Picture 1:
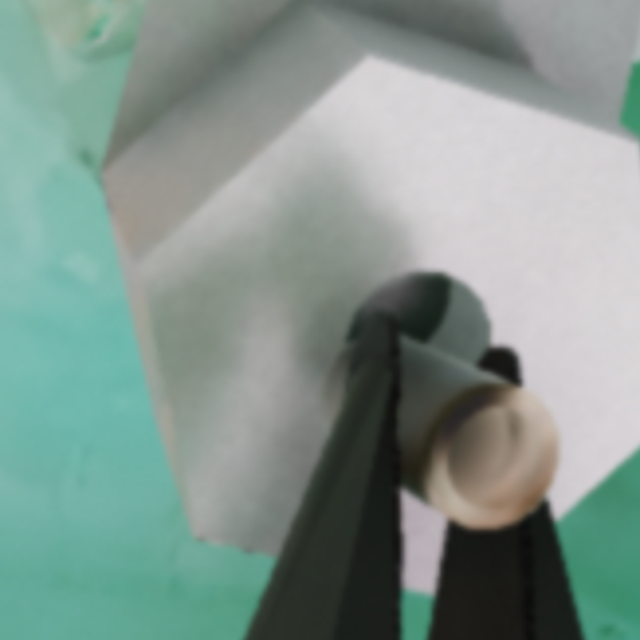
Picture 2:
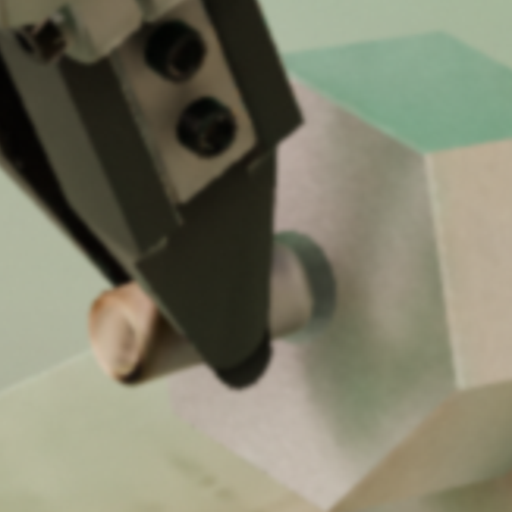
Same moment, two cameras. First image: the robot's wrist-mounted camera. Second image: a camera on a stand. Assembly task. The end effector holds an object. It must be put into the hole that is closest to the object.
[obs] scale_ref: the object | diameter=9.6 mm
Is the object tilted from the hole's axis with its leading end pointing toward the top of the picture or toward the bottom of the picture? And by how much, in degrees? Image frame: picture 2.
up, 6 degrees

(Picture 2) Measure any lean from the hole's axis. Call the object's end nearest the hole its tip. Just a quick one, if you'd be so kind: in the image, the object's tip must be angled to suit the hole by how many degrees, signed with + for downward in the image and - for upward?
+6°

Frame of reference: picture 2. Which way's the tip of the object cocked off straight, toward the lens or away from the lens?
Toward

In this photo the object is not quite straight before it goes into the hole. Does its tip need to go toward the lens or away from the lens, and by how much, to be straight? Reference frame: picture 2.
Away from the lens, 10°

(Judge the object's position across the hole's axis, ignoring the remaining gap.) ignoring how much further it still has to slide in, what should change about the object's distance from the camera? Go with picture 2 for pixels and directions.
make it farther

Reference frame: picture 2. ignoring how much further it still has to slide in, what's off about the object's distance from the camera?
it's too close
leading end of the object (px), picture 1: (378, 395)
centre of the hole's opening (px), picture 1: (419, 343)
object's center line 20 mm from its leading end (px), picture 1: (492, 456)
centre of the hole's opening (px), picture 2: (293, 287)
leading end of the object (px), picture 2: (283, 286)
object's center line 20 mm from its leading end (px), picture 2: (120, 338)
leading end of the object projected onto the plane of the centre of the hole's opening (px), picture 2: (328, 277)
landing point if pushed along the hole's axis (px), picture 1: (359, 366)

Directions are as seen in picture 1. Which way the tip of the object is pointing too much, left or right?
It points too much to the left.

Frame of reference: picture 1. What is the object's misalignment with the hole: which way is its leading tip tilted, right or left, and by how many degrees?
Left, 8 degrees
